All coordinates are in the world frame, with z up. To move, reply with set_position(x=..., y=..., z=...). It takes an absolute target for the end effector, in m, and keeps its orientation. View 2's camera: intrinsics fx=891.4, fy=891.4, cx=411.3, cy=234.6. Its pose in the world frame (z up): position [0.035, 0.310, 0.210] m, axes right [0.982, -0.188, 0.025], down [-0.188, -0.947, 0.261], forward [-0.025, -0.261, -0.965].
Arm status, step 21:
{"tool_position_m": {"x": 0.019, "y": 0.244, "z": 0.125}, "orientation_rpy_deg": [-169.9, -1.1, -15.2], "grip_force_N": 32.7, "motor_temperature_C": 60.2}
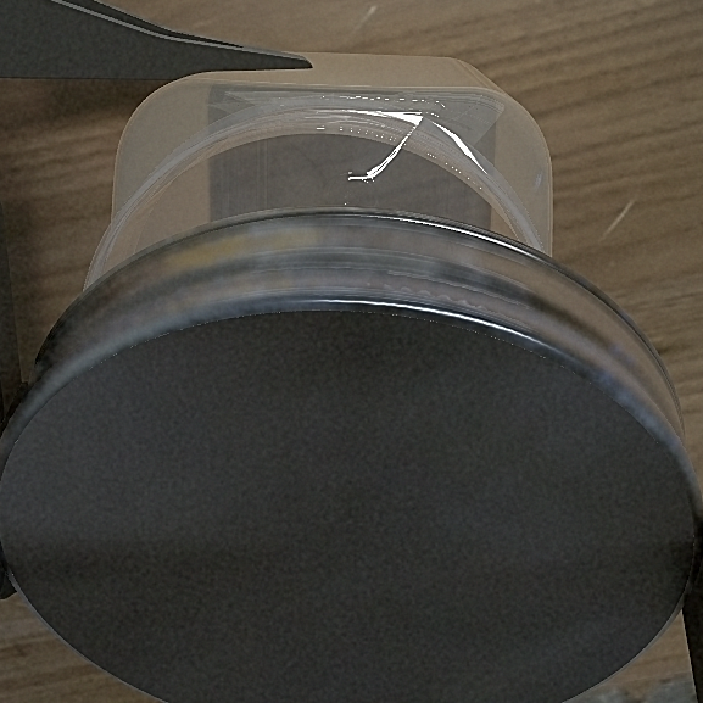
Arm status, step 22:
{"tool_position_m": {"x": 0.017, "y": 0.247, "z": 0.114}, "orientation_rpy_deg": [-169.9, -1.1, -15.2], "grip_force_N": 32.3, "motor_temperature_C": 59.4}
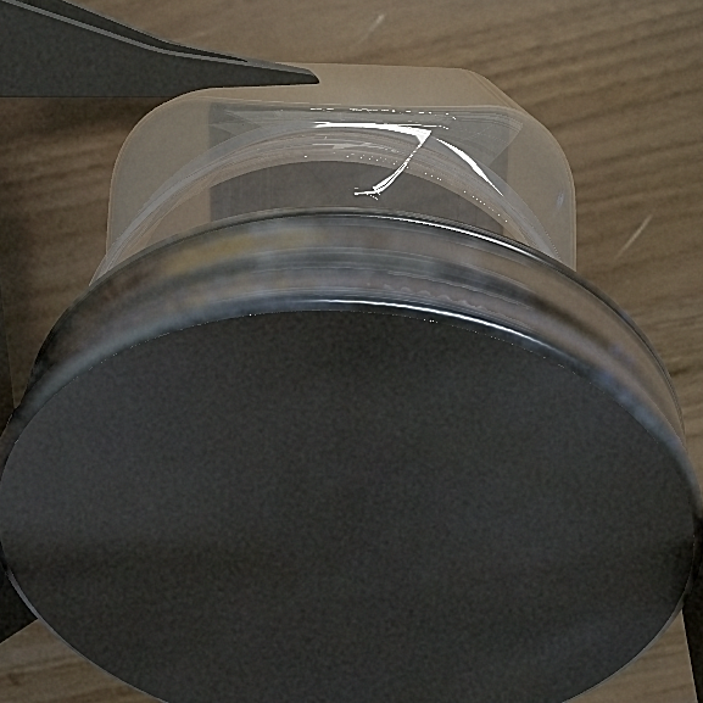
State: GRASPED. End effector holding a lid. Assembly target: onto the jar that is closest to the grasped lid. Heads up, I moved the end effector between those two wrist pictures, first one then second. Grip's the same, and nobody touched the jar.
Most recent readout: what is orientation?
[-169.9, -1.1, -15.2]
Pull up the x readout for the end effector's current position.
0.017
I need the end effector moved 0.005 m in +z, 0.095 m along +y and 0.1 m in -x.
set_position(x=-0.083, y=0.342, z=0.119)
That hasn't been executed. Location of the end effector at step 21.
{"x": 0.019, "y": 0.244, "z": 0.125}
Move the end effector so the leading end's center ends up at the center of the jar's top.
set_position(x=0.013, y=0.249, z=0.098)
